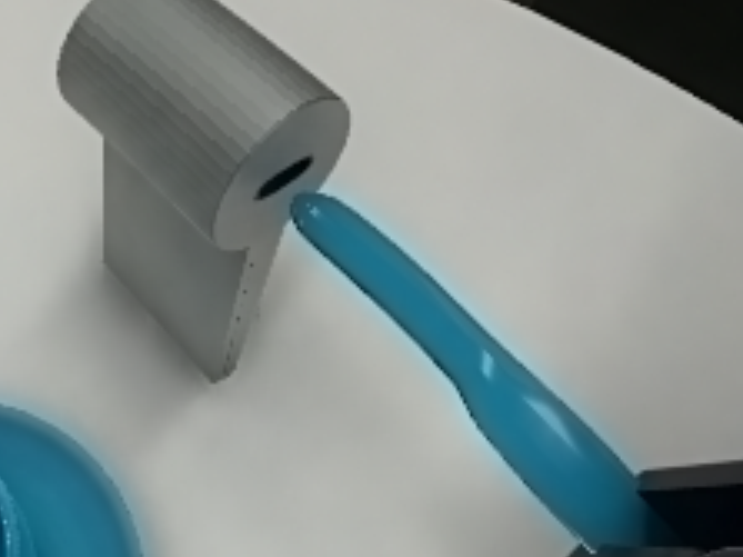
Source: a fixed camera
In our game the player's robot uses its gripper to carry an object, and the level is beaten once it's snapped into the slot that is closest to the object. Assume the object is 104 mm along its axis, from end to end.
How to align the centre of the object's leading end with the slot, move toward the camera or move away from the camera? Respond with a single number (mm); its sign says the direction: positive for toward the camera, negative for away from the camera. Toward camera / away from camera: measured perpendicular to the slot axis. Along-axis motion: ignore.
+1.6
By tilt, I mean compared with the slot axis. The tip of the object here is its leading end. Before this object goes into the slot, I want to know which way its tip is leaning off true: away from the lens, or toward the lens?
Away from the lens
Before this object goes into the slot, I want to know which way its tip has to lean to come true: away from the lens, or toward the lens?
Toward the lens
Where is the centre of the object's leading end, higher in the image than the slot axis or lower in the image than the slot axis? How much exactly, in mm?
Lower, 1.0 mm
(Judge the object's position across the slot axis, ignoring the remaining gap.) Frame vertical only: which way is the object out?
Toward the bottom
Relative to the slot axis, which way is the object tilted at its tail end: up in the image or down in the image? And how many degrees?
Up, 2 degrees
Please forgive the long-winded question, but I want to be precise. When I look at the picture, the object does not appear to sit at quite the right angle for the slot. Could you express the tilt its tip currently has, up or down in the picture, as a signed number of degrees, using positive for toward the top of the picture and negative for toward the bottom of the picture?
-2°
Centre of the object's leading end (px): (298, 196)
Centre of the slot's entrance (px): (285, 177)
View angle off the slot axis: 68 degrees
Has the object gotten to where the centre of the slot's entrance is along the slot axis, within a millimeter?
No
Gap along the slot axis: 3.7 mm
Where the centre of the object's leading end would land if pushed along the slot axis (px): (284, 183)
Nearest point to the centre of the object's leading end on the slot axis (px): (299, 190)
